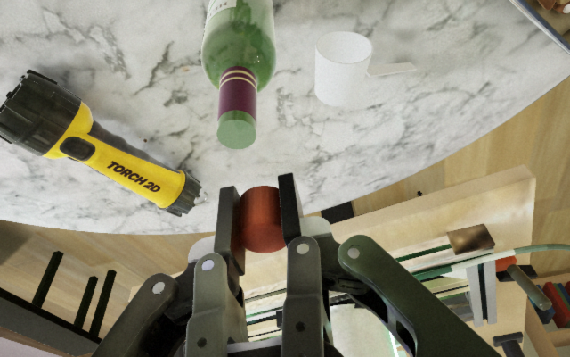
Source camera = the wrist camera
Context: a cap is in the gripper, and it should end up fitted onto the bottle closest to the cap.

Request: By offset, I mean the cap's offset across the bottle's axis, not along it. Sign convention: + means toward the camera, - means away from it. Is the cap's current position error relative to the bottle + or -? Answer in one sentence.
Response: The error is -.

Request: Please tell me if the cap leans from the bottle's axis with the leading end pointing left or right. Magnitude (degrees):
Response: 0 deg

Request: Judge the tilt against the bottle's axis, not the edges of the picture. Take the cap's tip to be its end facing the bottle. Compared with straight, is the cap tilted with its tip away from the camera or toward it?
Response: It's tilted with its tip away from the camera.
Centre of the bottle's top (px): (236, 135)
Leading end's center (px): (263, 202)
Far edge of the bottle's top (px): (237, 149)
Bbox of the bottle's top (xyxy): [216, 119, 256, 149]
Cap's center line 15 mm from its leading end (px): (264, 227)
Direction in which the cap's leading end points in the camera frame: [-0.07, -0.70, 0.71]
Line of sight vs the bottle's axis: 41 deg
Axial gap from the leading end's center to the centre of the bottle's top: 3.45 cm
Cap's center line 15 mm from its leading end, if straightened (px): (264, 228)
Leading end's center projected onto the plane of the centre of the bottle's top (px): (262, 153)
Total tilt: 3 deg
